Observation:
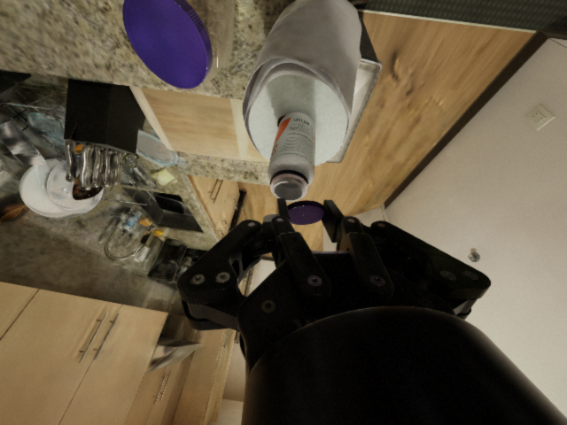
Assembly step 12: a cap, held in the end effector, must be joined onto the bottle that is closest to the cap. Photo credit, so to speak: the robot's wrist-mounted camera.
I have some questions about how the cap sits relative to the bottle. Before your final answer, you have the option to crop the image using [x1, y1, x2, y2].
[250, 140, 370, 260]
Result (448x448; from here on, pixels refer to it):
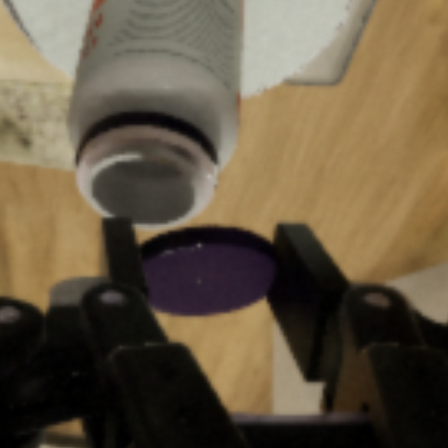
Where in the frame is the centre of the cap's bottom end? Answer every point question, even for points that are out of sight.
(201, 266)
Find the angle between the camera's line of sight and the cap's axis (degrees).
61.1°
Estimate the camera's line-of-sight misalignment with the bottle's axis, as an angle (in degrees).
51.2°
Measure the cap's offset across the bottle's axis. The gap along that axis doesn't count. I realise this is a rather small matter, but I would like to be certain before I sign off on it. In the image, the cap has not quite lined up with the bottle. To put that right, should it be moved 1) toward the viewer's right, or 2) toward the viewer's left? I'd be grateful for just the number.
2
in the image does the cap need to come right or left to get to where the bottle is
left
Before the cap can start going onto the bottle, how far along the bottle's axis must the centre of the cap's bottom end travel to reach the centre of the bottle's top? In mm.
22 mm
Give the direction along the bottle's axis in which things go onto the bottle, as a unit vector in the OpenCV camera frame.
[0.12, -0.83, 0.54]
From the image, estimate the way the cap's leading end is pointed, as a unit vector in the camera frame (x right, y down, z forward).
[-0.02, -0.88, 0.48]
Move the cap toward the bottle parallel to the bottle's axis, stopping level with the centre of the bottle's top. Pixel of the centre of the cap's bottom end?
(206, 195)
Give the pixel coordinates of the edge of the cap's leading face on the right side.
(278, 265)
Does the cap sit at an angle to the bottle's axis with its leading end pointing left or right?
left
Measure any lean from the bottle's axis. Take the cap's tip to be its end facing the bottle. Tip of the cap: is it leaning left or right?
Left.
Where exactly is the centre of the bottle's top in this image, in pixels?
(143, 195)
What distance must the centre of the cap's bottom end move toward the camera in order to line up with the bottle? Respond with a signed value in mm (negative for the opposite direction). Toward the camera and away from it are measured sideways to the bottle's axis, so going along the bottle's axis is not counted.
-2
